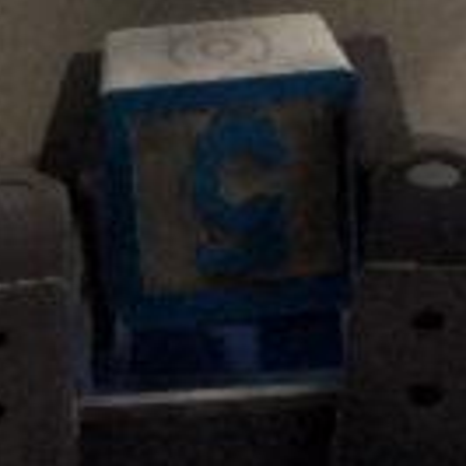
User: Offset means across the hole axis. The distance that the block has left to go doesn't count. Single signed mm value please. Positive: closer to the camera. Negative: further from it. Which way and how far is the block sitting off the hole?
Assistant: 2.6
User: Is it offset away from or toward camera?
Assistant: Toward
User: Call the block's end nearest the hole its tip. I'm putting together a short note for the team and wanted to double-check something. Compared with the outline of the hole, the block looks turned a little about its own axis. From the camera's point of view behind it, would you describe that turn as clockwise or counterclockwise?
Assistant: Counterclockwise
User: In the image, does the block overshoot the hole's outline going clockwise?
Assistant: No.
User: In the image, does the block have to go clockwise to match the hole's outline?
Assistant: Yes.
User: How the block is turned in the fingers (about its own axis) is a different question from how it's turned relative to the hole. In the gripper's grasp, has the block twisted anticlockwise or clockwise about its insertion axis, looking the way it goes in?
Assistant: Anticlockwise
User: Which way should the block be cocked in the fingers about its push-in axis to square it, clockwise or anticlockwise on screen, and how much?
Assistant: clockwise, 5°
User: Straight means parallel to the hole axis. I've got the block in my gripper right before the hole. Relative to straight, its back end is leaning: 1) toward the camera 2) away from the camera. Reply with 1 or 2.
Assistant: 2
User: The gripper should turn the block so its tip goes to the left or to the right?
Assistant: So the tip goes to the left.
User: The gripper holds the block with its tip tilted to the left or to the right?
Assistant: The tip is tilted to the right.
